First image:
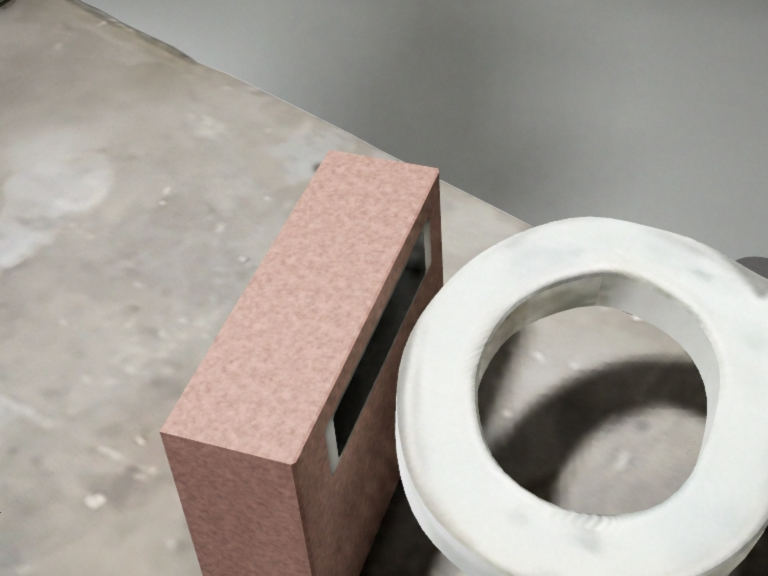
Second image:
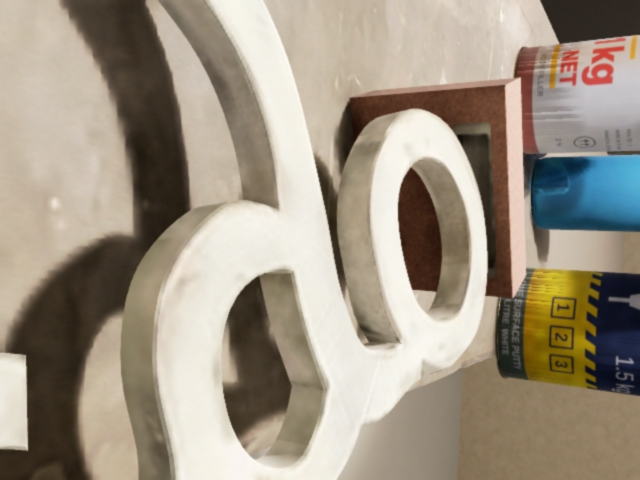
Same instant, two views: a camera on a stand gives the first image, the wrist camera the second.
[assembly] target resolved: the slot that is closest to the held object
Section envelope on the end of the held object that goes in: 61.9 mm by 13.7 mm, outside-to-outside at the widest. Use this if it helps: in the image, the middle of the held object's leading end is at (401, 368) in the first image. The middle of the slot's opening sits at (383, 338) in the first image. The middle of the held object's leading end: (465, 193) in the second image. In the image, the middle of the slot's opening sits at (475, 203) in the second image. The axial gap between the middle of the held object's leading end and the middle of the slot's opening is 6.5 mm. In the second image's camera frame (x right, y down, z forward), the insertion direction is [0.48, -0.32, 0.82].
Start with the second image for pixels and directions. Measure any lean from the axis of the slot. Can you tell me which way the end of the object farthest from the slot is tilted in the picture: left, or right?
Left
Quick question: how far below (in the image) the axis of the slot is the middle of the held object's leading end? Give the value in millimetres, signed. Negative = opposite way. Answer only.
-5.8
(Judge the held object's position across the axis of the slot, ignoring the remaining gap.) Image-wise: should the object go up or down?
Down
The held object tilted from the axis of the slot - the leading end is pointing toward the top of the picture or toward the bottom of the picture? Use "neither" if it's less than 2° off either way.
up
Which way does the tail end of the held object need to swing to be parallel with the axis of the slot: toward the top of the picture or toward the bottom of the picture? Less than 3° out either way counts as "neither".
up
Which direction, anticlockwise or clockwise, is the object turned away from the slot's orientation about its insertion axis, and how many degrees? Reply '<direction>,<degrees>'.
anticlockwise,10
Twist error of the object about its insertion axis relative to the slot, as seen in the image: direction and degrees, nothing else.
counterclockwise 10°
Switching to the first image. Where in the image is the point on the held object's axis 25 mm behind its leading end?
(507, 392)
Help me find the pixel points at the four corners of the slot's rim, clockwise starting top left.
(423, 229), (425, 271), (338, 459), (332, 417)
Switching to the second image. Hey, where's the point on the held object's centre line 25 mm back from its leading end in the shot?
(441, 214)
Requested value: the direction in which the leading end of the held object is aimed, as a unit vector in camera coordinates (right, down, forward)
[0.56, -0.40, 0.72]
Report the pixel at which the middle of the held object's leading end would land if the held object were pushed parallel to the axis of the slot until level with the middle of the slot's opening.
(469, 189)
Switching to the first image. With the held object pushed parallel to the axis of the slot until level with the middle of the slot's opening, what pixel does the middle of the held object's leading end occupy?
(375, 363)
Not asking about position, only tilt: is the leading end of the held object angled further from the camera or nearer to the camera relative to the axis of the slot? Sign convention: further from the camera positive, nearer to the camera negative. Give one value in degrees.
-9
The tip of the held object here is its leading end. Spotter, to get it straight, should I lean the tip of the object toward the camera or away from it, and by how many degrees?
Away from the camera, 9°
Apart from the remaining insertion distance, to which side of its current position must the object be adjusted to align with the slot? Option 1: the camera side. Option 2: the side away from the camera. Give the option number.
2
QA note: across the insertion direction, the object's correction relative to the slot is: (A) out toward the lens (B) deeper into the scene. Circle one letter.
B
